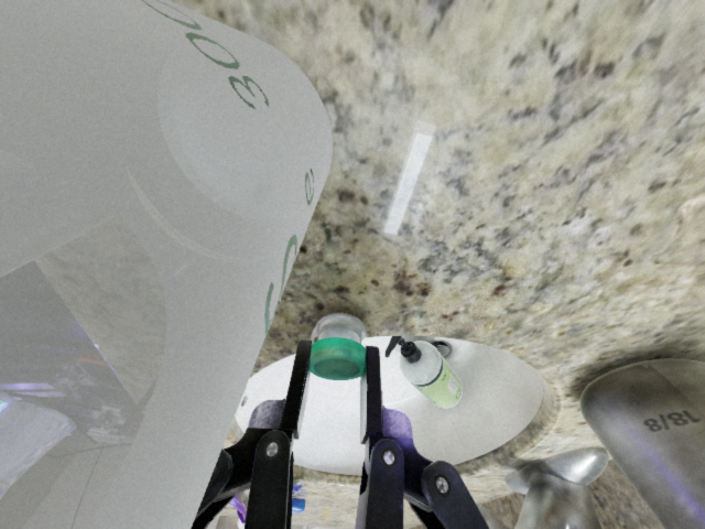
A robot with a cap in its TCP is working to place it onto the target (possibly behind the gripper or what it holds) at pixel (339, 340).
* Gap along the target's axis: 12 mm
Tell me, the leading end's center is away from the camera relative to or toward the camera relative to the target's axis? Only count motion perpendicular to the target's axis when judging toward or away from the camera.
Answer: Toward
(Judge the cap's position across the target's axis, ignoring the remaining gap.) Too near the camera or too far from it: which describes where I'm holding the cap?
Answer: Too near the camera.
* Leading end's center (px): (338, 352)
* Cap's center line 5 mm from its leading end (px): (337, 361)
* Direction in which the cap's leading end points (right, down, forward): [0.03, -0.68, 0.73]
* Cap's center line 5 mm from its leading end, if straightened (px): (337, 360)
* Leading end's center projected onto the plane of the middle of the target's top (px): (340, 333)
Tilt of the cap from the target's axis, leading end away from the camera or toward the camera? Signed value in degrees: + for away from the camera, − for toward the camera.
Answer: -7
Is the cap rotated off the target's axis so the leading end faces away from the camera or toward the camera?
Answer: Toward
